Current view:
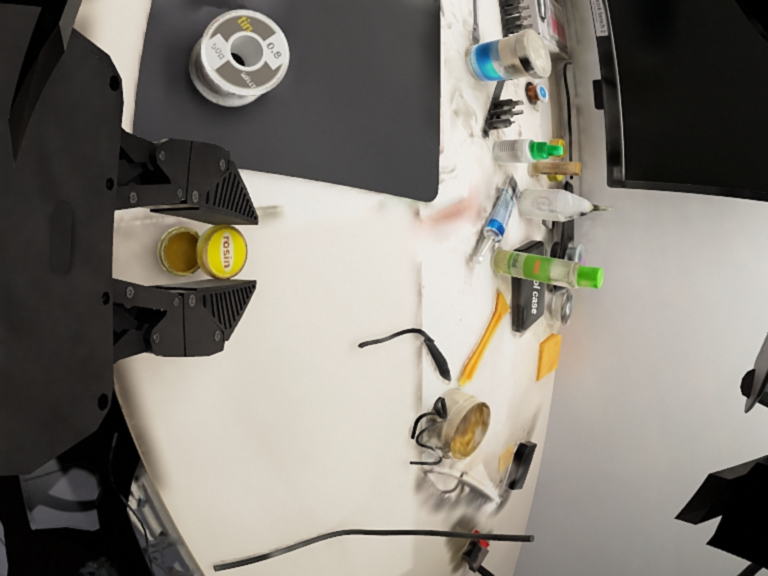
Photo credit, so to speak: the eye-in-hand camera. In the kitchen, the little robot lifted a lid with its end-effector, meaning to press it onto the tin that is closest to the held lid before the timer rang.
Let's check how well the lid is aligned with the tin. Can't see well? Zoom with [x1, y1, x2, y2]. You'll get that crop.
[110, 160, 260, 310]
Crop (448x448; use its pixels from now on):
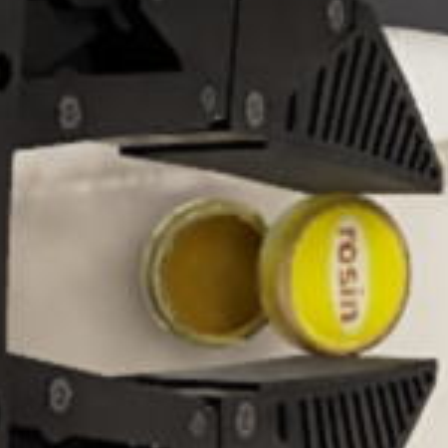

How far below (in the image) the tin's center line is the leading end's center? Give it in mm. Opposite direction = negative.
-0.2

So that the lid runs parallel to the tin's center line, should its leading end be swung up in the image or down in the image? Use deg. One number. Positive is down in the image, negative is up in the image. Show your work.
Leading end at [326, 274]
10 mm back along its center line: [354, 274]
If it were straight, that would be at [342, 278]
The difference has a component of 2.7 px up in the image
At about 5.57 px/mm, that's 2.7 / 5.57 = 0.5 mm
Its tail end leans asin(0.5 / 10) = 3° that way, so its leading end points down in the image
Final answer: -3

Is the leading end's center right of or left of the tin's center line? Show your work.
Leading end at [326, 274], tin at [223, 276]
Gap along the axis ≈ 19.4 mm
Pushed straight on, it lands at [297, 267]
Its miss has a component of 74.6 px right
Scale that way ≈ 4.75 px/mm
Offset = 74.6 / 4.75 = 15.7 mm
Final answer: right

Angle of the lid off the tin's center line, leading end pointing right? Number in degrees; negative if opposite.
-15
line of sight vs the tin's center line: 13°
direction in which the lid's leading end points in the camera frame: [-0.83, -0.07, 0.56]
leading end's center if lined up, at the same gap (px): [246, 284]
